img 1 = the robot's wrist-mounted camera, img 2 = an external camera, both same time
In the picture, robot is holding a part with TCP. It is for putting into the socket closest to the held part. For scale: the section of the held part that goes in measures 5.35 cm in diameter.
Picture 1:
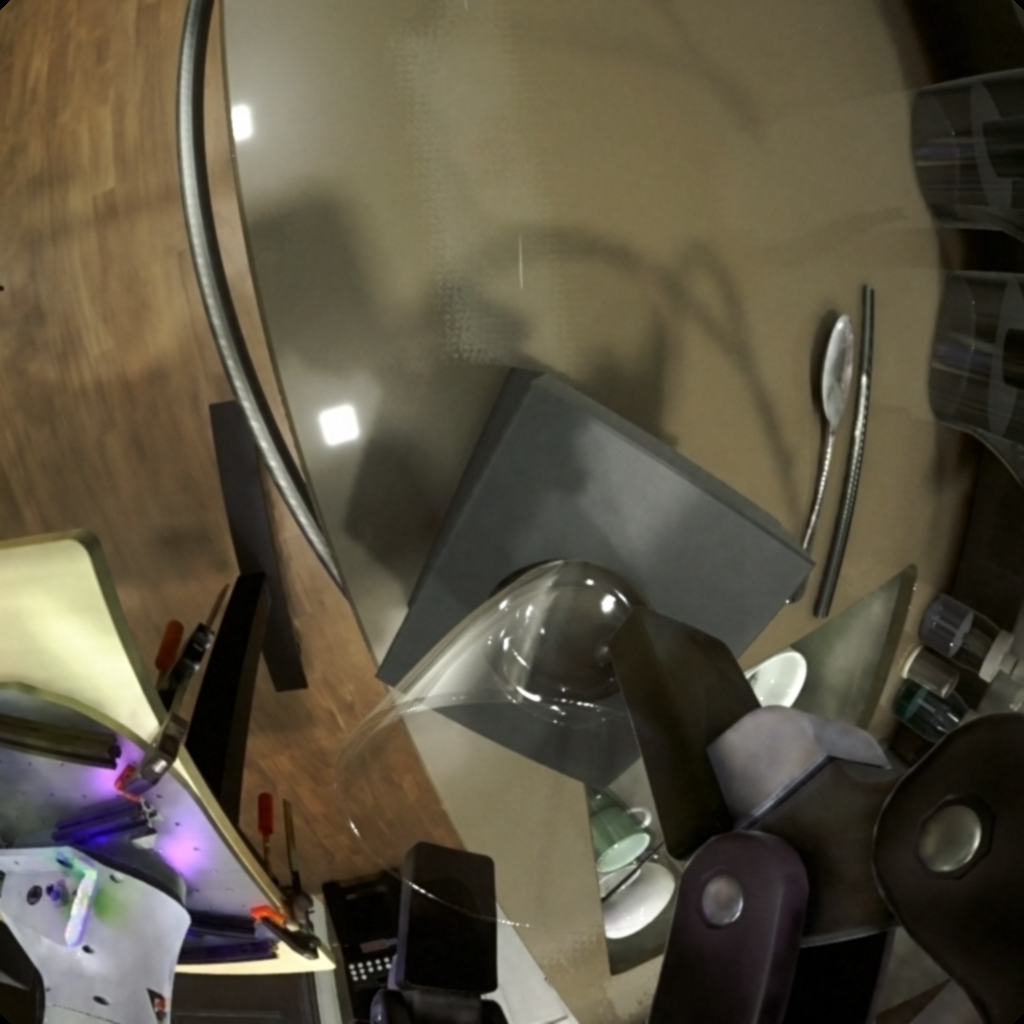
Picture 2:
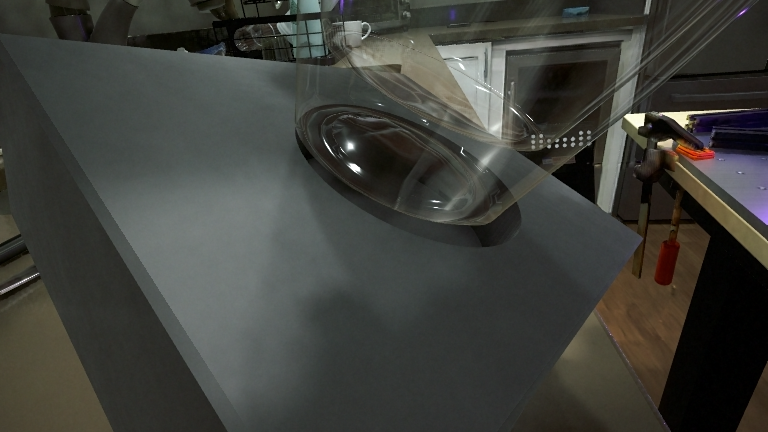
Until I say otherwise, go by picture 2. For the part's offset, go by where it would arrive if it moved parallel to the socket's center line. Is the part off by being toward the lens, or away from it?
Toward the lens, 6.4 mm.

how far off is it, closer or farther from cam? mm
closer, 6.4 mm

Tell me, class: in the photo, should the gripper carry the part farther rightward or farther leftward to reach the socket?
It should carry it farther rightward.
